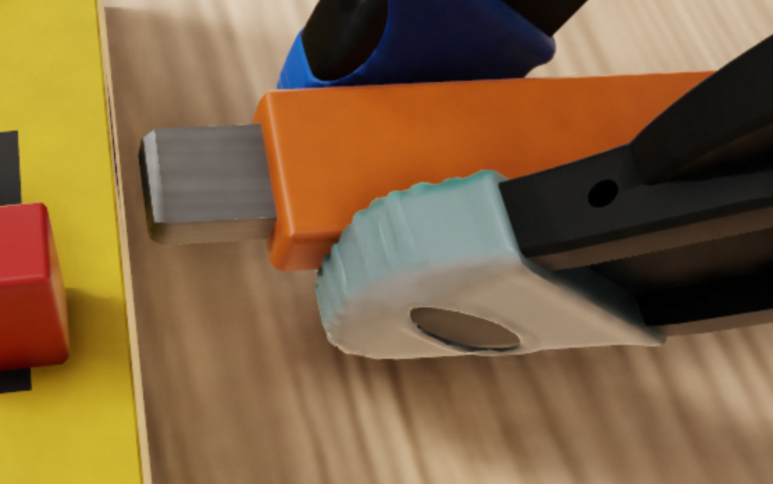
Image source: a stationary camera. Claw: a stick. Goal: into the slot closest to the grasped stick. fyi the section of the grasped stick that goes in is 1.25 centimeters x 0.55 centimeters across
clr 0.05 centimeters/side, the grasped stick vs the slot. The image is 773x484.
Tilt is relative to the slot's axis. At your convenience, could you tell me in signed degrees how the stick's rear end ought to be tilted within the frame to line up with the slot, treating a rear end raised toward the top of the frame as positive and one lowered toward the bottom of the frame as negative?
+3°
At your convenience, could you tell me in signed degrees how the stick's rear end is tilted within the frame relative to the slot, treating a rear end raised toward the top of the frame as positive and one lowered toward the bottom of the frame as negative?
-3°
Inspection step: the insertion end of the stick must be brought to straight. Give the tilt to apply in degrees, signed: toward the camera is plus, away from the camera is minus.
-8°
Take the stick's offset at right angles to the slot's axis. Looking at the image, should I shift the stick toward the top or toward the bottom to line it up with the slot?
Shift it toward the top of the image.
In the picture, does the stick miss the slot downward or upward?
It misses downward in the picture.
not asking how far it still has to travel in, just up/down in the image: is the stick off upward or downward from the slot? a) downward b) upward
a
